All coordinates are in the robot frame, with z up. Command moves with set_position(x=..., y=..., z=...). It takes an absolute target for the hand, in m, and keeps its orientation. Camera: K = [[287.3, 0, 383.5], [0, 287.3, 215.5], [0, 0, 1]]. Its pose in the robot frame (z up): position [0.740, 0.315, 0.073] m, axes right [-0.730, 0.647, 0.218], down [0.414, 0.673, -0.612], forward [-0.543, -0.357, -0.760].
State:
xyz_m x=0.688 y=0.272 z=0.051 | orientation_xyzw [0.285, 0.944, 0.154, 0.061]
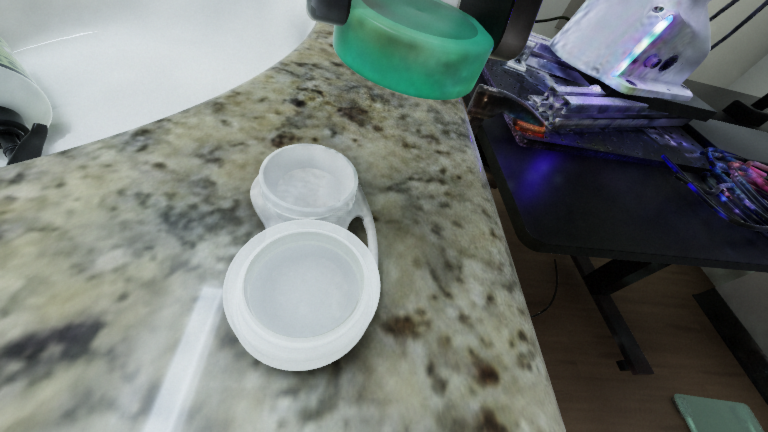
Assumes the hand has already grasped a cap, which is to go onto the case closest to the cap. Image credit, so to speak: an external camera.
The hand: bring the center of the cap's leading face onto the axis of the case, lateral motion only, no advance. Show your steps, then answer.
Now at x=0.688 y=0.272 z=0.051
Move by x=0.017 y=-0.009 z=0.000
x: 0.688 + 0.017 = 0.705
y: 0.272 - 0.009 = 0.263
z: 0.051 + 0.000 = 0.051
Answer: set_position(x=0.705, y=0.263, z=0.051)

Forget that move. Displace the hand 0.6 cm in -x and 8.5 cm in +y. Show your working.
Now at x=0.688 y=0.272 z=0.051
Move by x=-0.006 y=0.085 z=0.000
x: 0.688 - 0.006 = 0.682
y: 0.272 + 0.085 = 0.357
z: 0.051 + 0.000 = 0.051
Answer: set_position(x=0.682, y=0.357, z=0.051)

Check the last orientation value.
[0.285, 0.944, 0.154, 0.061]
